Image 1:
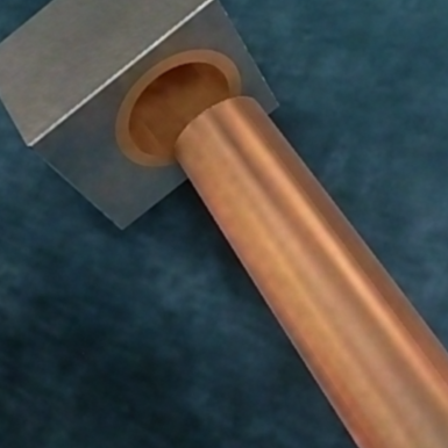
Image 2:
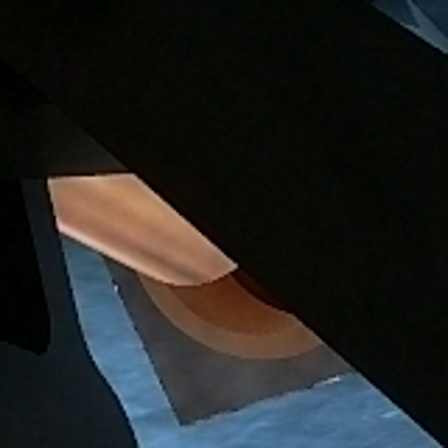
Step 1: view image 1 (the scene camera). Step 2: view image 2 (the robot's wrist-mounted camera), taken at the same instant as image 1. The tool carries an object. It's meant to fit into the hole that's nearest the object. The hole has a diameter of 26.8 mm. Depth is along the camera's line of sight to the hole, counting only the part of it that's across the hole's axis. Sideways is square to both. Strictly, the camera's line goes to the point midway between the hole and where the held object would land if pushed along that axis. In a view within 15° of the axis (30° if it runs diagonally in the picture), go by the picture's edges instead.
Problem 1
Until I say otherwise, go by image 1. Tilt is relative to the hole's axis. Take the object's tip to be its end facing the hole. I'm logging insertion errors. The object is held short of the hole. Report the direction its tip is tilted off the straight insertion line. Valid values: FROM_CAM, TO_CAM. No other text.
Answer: TO_CAM
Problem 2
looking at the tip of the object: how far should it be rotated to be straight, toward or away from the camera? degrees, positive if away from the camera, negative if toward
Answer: +15°
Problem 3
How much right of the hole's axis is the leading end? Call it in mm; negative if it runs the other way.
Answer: 4
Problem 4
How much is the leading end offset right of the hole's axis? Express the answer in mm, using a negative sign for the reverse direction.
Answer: 4
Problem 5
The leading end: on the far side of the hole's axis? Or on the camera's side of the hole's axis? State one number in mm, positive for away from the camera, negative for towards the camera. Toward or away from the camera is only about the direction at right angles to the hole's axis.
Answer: 7
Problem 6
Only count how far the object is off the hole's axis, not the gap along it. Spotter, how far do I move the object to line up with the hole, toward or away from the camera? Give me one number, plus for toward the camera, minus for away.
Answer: +7 mm
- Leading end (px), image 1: (215, 128)
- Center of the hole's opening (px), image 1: (180, 110)
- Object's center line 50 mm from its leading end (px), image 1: (338, 306)
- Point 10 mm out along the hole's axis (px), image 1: (200, 135)
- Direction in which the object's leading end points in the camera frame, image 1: [-0.48, -0.76, 0.43]
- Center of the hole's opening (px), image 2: (241, 241)
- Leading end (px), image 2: (183, 207)
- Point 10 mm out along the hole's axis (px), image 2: (220, 245)
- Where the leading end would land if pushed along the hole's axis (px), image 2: (194, 206)
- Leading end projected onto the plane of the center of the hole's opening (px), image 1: (204, 116)
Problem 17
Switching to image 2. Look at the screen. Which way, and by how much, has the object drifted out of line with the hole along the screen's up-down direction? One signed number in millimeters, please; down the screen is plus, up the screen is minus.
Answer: -6 mm
